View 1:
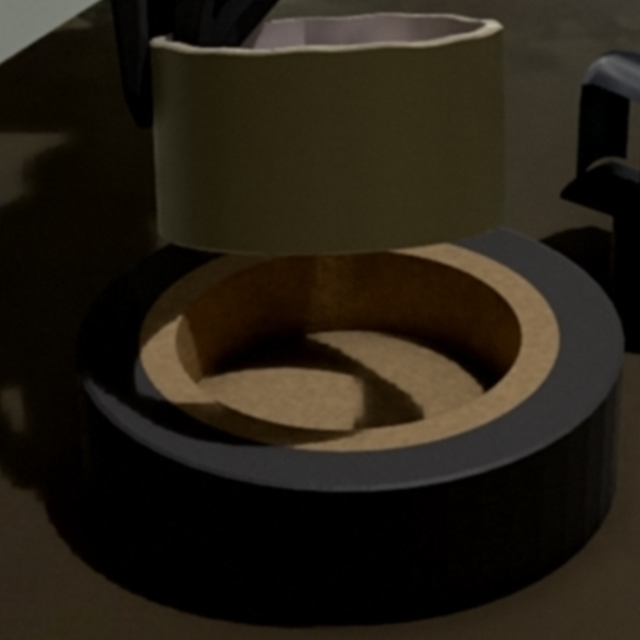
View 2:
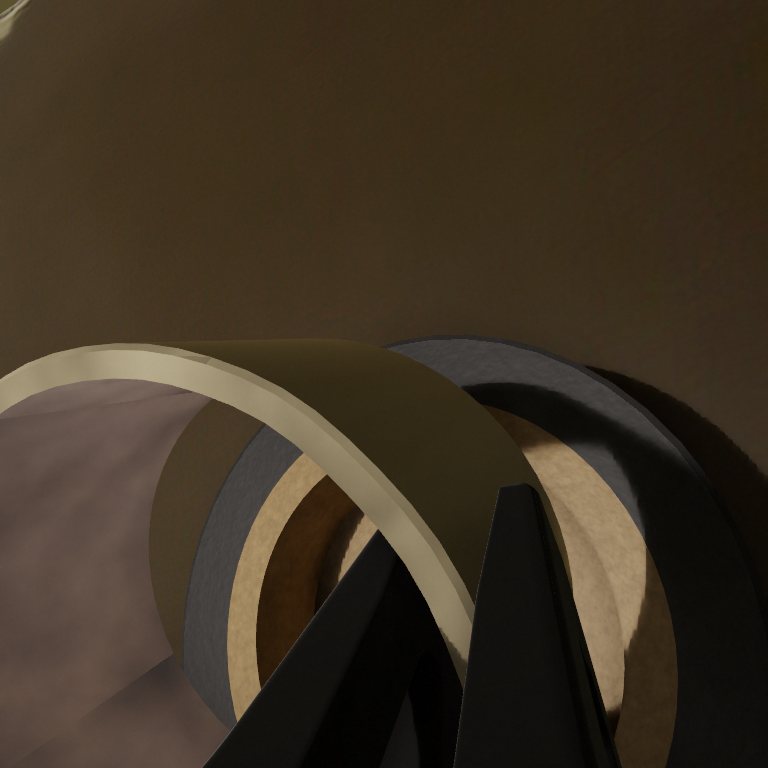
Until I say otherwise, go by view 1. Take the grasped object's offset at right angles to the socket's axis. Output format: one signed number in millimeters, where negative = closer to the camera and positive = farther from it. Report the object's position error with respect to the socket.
-11

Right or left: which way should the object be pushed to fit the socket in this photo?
It should be pushed to the right.

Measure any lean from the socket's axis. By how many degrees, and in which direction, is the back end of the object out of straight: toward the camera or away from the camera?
20°, away from the camera

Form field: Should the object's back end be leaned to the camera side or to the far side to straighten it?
The back end should be leaned 20° to the camera side.
